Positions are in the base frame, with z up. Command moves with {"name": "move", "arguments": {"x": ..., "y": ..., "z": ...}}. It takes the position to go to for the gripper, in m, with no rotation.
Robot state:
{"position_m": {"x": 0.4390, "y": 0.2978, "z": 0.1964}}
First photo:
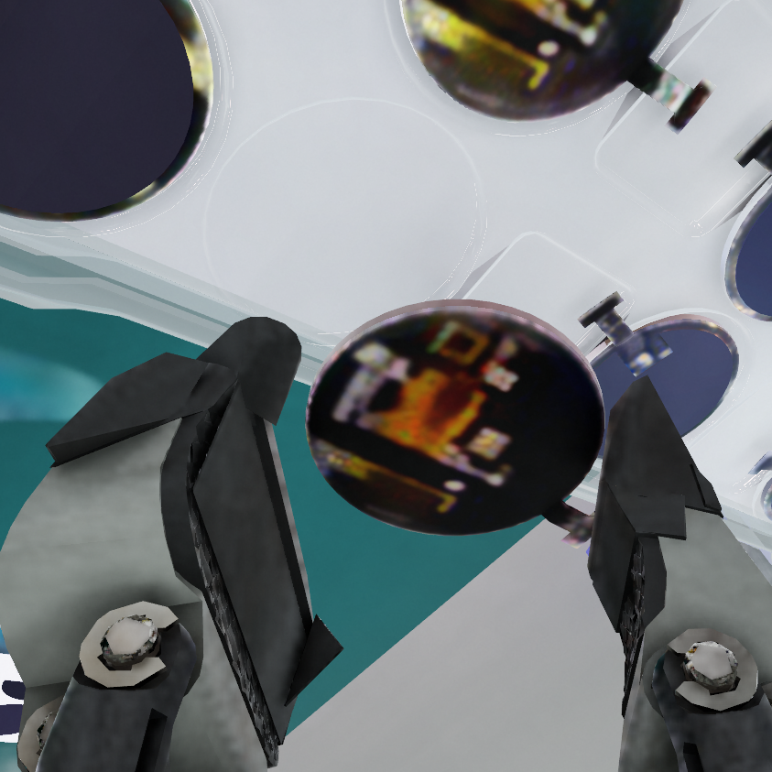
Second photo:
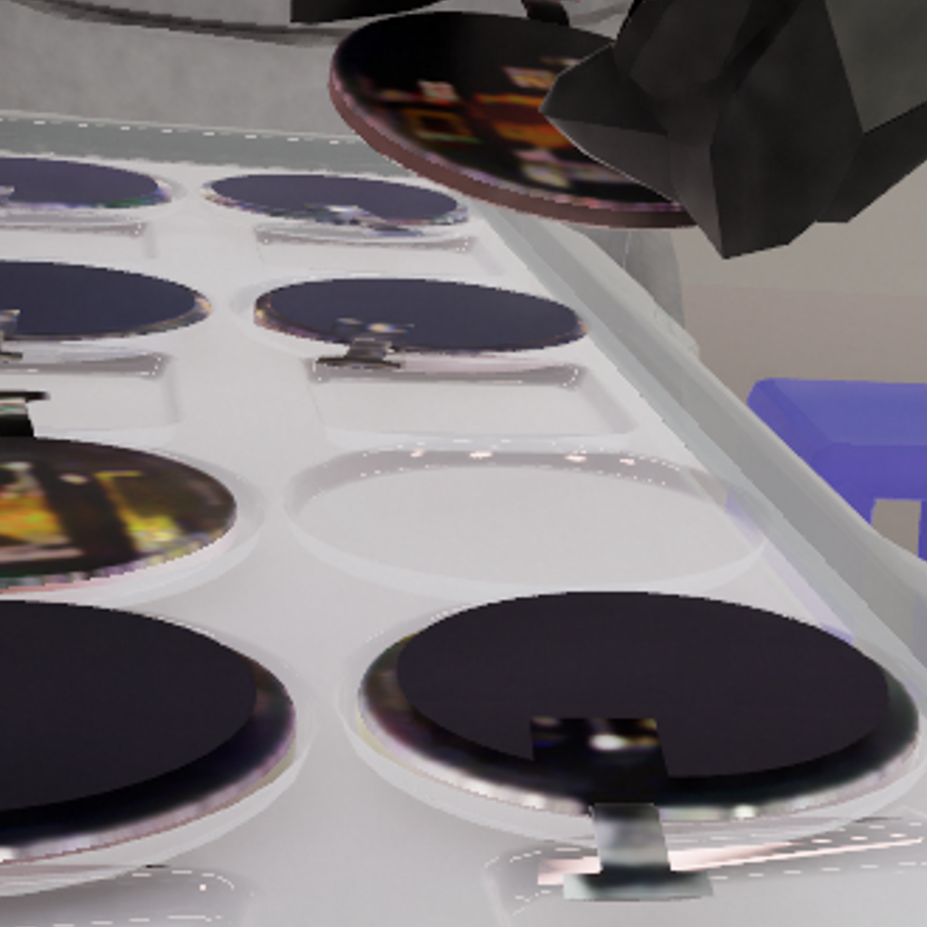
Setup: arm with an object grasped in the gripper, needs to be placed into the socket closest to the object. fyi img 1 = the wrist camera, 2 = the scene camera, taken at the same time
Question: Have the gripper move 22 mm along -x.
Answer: {"name": "move", "arguments": {"x": 0.4170, "y": 0.2978, "z": 0.1964}}
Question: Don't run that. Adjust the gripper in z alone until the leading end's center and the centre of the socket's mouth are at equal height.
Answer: {"name": "move", "arguments": {"x": 0.4390, "y": 0.2978, "z": 0.1595}}
